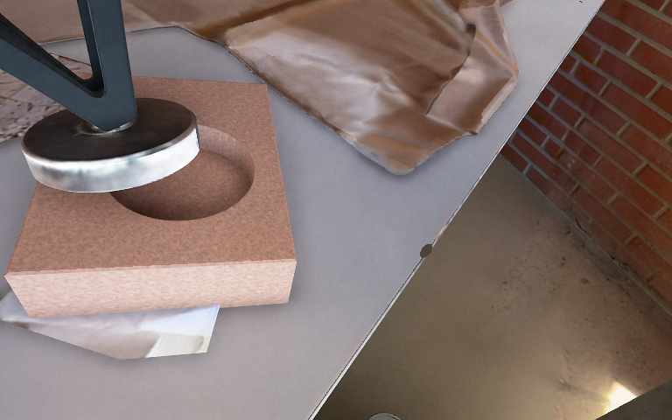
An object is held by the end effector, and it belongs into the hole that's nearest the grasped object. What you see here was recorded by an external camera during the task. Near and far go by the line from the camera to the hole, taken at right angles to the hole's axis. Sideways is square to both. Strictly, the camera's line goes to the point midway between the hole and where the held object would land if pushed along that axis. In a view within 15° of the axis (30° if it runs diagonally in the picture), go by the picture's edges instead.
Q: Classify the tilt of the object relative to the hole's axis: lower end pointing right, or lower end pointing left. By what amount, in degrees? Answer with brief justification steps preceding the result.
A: Lower end at (121, 153)
10 mm back along its center line: (115, 133)
If it were straight, that would be at (117, 135)
The difference has a component of 2.2 px left
At about 2.56 px/mm, that's 2.2 / 2.56 = 0.9 mm
Its top leans asin(0.9 / 10) = 5° that way, so its lower end points right
Answer: right, 5°
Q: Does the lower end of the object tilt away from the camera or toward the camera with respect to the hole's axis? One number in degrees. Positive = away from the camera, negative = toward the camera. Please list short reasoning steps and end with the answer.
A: If it were straight, the object would be seen about 50° from end-on
It's seen about 66° from end-on
Its top leans 66 - 50 = 16° away from the camera, so its lower end points toward the camera
Answer: -16
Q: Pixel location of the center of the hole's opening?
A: (182, 167)
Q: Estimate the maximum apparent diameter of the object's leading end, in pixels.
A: 171 px
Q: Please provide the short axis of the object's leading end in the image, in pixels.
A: 66 px
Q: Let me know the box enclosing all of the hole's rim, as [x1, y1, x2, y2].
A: [103, 123, 254, 220]
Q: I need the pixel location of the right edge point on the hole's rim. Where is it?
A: (253, 160)
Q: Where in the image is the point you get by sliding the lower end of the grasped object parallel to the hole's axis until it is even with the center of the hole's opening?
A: (125, 172)
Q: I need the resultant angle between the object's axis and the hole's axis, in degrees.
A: 16°
